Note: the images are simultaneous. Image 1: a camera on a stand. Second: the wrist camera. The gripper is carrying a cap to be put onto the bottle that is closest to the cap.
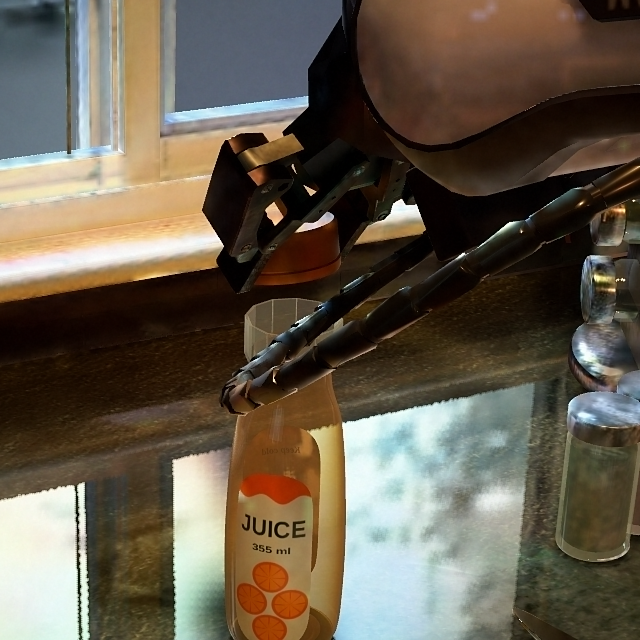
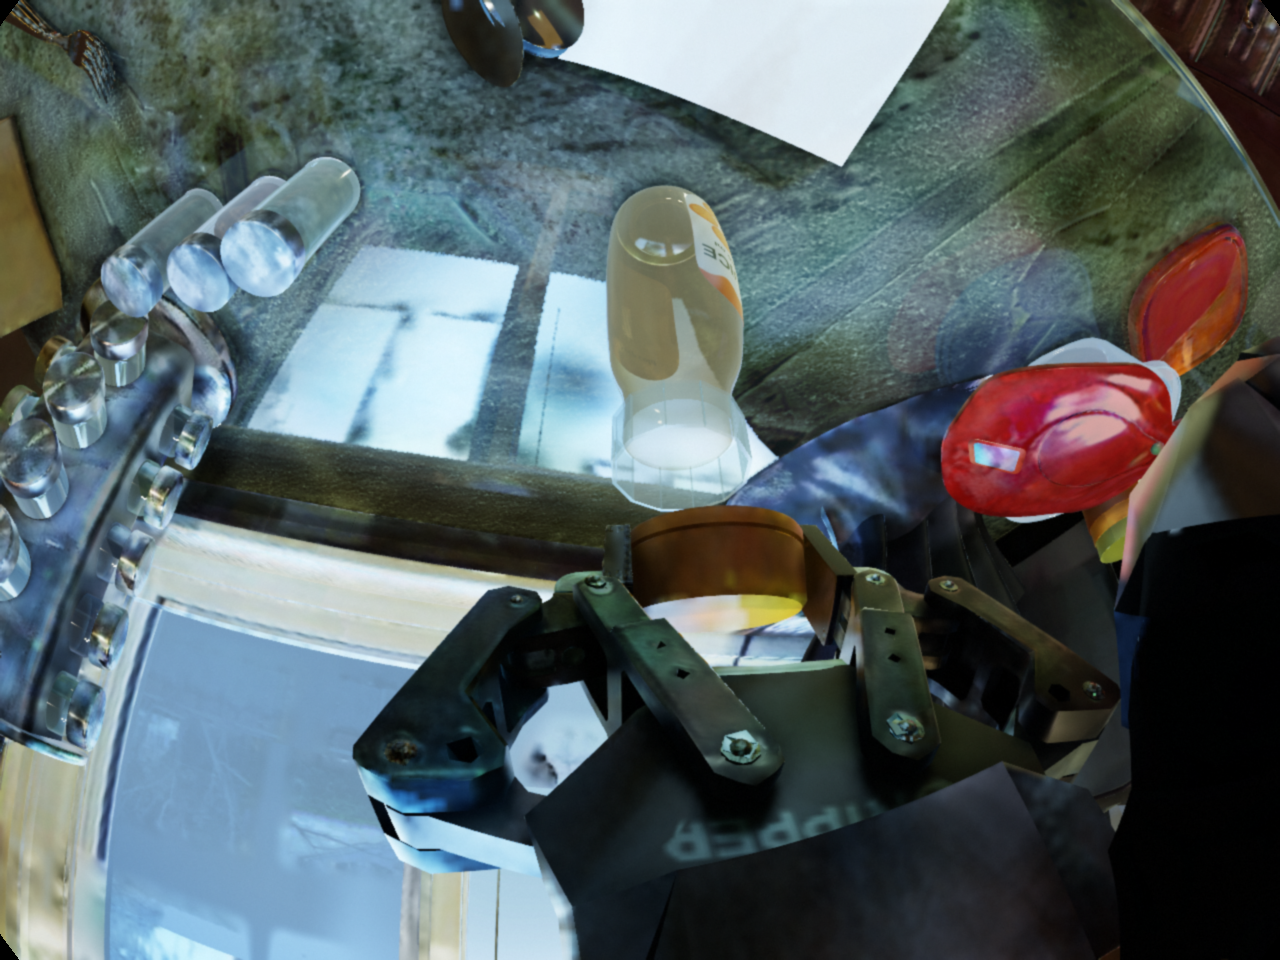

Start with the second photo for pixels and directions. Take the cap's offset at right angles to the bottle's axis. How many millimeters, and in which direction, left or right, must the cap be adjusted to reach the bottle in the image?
8.4 mm, left

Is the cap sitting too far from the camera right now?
No

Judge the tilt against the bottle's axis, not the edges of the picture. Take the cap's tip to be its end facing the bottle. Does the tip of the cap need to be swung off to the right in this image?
No.

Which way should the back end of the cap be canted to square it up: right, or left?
It should be canted right.

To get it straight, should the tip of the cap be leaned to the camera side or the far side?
Lean it 10° to the far side.

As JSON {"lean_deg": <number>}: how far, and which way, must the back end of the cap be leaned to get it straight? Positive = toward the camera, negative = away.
{"lean_deg": 10}

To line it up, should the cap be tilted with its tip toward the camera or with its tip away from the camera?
Tilt it 10° with its tip away from the camera.
